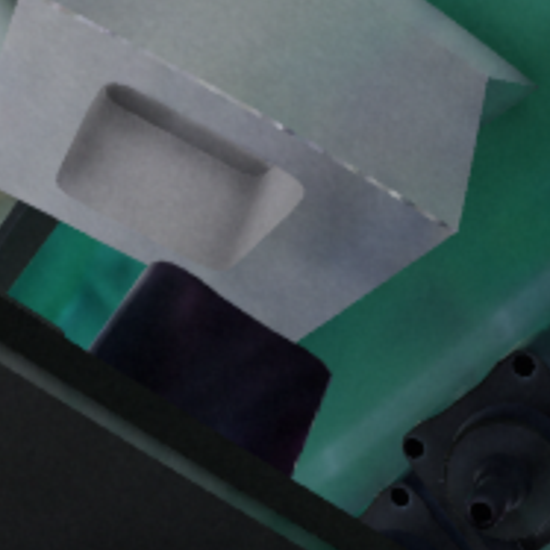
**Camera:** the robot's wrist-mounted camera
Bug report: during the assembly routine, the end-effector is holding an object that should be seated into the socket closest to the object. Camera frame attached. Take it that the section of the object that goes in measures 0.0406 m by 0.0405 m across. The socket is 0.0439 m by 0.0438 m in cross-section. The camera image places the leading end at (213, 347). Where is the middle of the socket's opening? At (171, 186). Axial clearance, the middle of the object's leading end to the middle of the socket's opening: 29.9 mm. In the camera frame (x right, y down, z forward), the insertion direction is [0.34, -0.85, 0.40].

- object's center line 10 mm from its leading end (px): (189, 390)
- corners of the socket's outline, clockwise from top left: (106, 74), (314, 188), (222, 277), (50, 187)
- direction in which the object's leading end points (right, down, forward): [0.46, -0.79, 0.41]
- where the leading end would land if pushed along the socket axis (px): (260, 224)
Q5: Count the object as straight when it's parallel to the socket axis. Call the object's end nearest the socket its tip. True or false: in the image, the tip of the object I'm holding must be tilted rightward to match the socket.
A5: False
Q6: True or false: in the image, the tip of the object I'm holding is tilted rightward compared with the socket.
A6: True
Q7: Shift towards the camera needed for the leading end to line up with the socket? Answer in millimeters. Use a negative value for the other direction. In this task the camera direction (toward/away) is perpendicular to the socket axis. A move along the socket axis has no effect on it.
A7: 0.4
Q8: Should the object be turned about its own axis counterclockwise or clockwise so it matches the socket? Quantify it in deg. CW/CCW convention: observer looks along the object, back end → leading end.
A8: 3 degrees clockwise
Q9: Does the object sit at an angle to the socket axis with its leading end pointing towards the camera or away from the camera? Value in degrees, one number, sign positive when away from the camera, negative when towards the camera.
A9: 1
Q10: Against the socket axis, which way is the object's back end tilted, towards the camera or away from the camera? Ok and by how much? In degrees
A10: 1 degree towards
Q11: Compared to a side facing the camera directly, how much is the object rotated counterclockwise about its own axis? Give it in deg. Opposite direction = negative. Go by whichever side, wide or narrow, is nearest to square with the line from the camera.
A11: -8
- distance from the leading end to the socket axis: 19.6 mm
